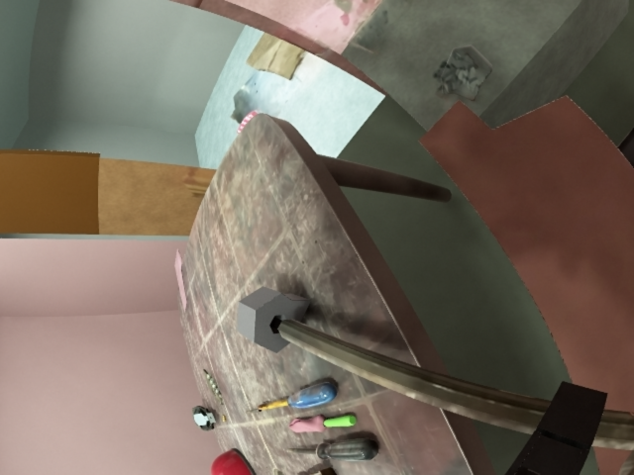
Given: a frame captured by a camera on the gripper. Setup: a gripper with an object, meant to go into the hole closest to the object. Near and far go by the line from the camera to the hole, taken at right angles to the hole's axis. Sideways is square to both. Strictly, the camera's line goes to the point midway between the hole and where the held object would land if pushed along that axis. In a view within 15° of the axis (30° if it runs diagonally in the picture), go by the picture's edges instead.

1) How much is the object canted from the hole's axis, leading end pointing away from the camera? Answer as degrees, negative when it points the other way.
-1
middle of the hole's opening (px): (278,324)
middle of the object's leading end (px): (285,327)
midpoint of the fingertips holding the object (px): (572,418)
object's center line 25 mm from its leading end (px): (301,334)
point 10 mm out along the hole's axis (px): (284,326)
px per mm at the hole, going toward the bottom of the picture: 0.9
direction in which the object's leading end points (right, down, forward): [-0.67, -0.04, 0.74]
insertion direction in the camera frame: [-0.66, -0.04, 0.75]
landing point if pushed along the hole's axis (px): (280,324)
